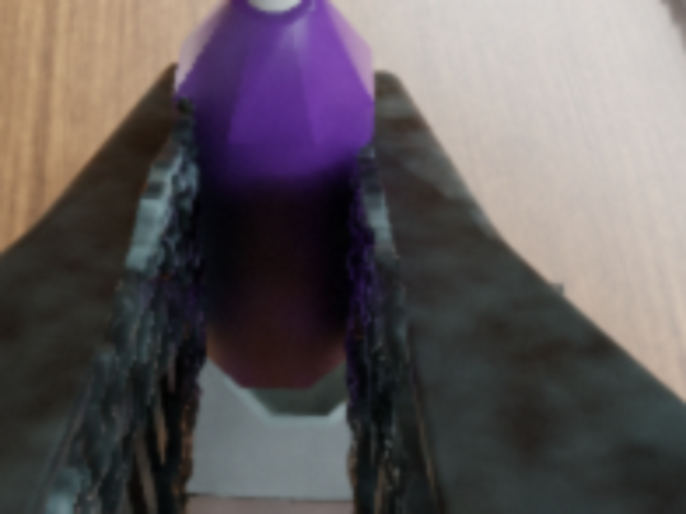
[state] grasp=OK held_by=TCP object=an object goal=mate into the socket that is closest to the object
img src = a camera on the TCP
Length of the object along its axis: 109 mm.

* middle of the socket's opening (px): (300, 357)
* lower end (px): (276, 336)
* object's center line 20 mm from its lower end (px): (275, 219)
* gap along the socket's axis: 31.5 mm
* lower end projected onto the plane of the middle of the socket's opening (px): (265, 403)

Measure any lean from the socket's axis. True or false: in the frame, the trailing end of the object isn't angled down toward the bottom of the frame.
True

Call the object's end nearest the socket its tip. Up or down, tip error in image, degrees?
Down 15°

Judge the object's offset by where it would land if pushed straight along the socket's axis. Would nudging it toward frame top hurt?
No

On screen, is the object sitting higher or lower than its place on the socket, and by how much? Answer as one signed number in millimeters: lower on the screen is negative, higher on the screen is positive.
-6.6 mm

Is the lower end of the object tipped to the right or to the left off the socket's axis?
right
